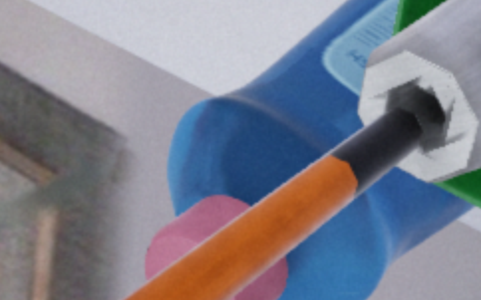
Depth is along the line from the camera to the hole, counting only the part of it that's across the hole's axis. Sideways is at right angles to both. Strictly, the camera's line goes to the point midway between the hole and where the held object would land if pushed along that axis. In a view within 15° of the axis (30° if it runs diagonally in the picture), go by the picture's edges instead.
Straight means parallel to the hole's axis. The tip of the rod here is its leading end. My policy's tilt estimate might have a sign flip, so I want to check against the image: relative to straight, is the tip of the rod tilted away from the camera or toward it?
The tip is tilted away from the camera.
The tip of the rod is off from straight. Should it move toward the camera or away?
toward
